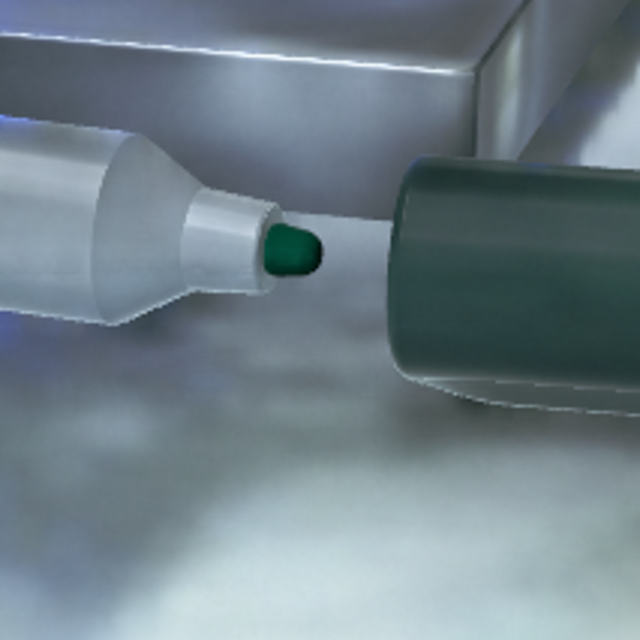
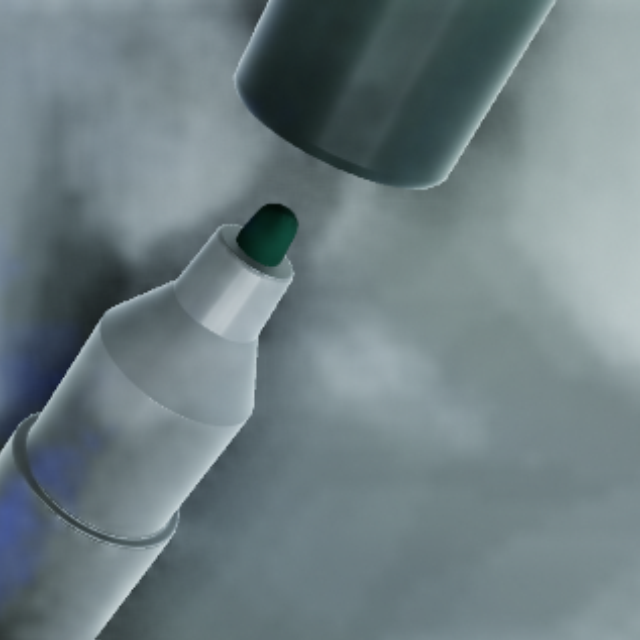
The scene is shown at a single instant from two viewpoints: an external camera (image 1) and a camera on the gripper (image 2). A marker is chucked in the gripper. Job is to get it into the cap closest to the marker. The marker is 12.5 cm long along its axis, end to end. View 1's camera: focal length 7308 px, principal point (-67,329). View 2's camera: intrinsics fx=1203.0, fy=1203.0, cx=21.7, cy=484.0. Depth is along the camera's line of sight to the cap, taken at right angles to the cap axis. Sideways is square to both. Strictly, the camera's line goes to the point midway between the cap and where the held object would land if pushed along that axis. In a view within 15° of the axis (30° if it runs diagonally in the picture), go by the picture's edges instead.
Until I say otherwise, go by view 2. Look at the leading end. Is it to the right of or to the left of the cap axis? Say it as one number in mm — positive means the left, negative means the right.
0.5

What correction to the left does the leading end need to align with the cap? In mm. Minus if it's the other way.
-0.5
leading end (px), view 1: (320,255)
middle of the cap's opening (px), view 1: (409,265)
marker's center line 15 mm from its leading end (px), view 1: (138,230)
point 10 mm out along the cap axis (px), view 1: (281,256)
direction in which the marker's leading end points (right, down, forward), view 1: [0.92, 0.13, -0.36]
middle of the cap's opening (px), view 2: (337,128)
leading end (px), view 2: (286,209)
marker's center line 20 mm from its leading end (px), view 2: (154,396)
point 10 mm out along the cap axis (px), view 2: (275,244)
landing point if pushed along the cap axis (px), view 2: (331,126)
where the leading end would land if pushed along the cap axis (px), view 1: (410,262)
